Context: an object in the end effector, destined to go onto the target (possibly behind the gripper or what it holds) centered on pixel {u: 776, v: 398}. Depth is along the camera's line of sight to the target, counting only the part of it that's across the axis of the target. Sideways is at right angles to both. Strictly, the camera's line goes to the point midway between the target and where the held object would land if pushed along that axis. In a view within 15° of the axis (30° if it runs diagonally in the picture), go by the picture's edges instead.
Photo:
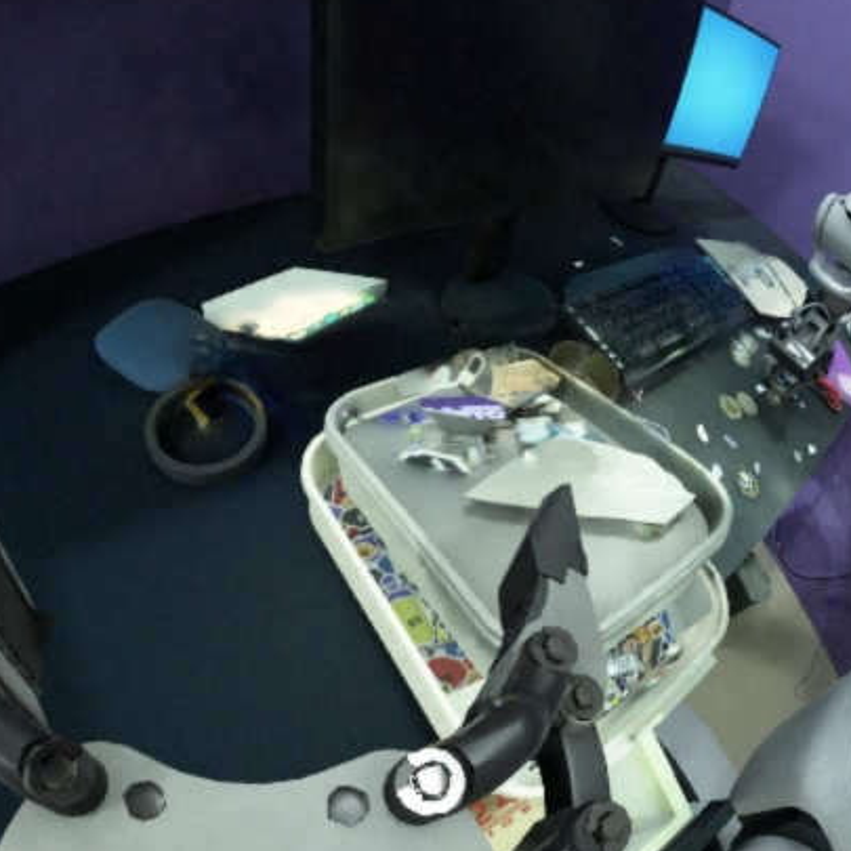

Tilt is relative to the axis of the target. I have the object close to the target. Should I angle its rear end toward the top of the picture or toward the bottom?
Bottom
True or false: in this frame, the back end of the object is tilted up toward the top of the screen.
True
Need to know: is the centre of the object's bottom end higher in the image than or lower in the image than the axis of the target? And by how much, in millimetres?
Unclear from this view: probably between 6 mm higher and 8 mm lower. I'd look again from closer, or from another side.
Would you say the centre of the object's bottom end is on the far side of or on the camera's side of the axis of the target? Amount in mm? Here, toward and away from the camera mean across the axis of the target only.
Can't tell exactly from this view: probably between 8 mm to the far side and 38 mm to the far side. I'd look again from closer, or from another side.
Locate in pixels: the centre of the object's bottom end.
(781, 389)
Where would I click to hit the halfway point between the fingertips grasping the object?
(779, 390)
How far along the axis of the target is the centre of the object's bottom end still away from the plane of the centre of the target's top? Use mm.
Unclear at this size: probably 0 to 67 mm. A closer look would help.
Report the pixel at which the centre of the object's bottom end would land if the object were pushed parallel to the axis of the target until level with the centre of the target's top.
(778, 392)
